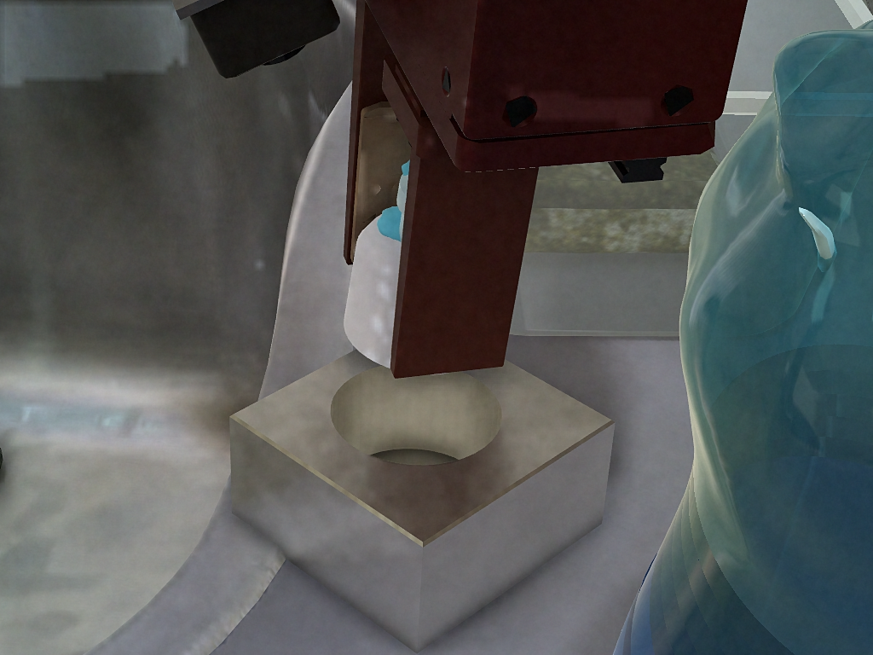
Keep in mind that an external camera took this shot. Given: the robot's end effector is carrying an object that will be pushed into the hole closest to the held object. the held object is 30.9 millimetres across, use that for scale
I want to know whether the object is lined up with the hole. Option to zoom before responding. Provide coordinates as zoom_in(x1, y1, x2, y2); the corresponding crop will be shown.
zoom_in(230, 180, 600, 550)
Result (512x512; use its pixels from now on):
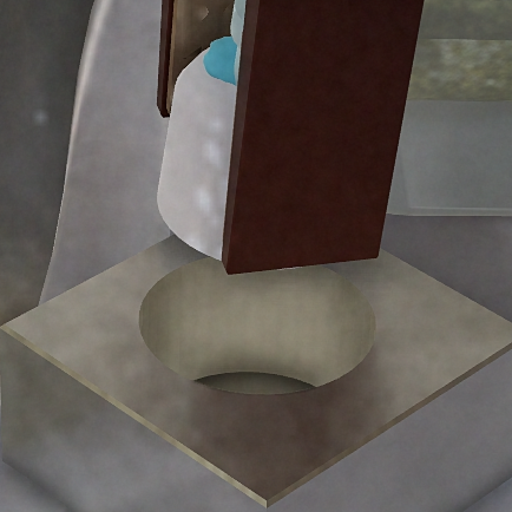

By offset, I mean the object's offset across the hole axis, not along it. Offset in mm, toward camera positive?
-26 mm

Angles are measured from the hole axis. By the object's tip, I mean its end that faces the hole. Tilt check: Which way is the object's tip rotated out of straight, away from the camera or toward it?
The tip is rotated 2° away from the camera.

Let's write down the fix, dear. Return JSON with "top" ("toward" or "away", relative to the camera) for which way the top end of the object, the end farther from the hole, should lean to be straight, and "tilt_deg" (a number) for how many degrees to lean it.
{"top": "away", "tilt_deg": 2}
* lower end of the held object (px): [255, 207]
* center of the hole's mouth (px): [257, 320]
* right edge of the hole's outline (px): [376, 326]
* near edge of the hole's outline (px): [254, 394]
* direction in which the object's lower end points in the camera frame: [-0.15, 0.80, 0.58]
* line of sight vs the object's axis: 54 deg
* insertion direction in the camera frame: [-0.05, 0.83, 0.55]
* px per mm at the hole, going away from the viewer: 4.0
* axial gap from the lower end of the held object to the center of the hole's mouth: 3 mm
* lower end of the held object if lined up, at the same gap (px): [258, 304]
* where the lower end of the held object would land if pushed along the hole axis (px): [254, 223]
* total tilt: 6 deg
